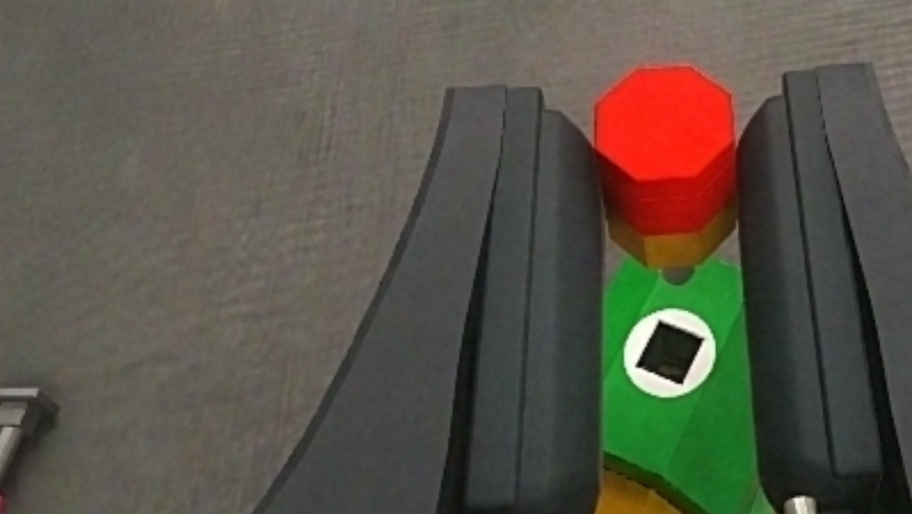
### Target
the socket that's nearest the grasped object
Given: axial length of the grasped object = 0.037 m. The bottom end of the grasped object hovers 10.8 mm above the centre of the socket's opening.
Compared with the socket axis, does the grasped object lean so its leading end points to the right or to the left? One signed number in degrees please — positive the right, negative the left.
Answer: -0.7
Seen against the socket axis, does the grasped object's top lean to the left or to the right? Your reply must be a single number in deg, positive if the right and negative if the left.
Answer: 0.7
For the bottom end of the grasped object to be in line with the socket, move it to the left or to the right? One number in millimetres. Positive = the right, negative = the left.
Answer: -2.4
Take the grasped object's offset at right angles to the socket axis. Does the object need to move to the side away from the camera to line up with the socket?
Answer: No
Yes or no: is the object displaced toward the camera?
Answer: No
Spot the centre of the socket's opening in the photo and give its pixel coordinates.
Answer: [670, 351]
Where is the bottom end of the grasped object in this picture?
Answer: [678, 275]
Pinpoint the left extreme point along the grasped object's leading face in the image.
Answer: [661, 277]
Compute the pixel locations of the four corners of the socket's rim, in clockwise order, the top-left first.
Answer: [659, 322], [701, 339], [680, 381], [638, 364]
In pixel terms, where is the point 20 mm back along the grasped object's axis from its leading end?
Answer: [671, 198]
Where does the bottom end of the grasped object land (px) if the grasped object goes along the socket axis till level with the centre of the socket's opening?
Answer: [682, 312]
